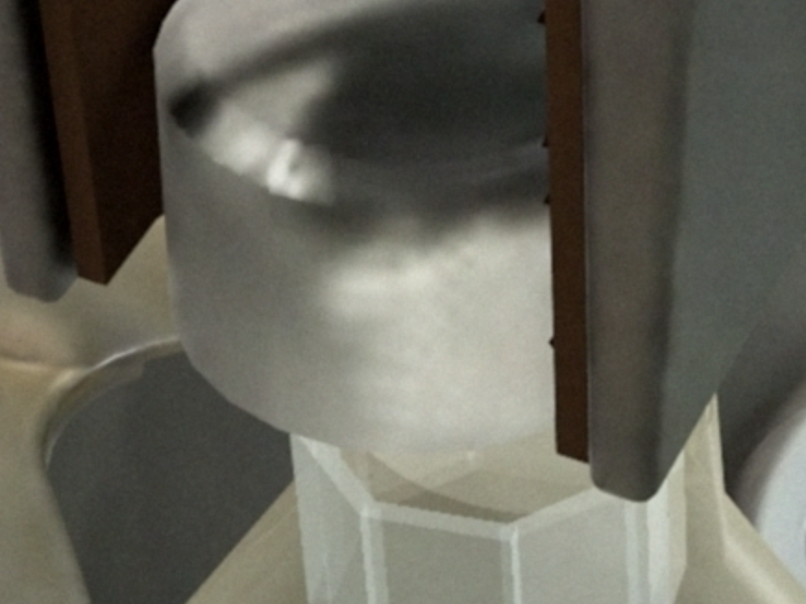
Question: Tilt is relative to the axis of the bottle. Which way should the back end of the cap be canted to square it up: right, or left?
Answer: It should be canted left.
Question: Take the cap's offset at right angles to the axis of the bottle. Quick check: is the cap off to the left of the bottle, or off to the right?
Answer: It's off to the left.
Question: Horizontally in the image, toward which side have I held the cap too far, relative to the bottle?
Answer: The left.
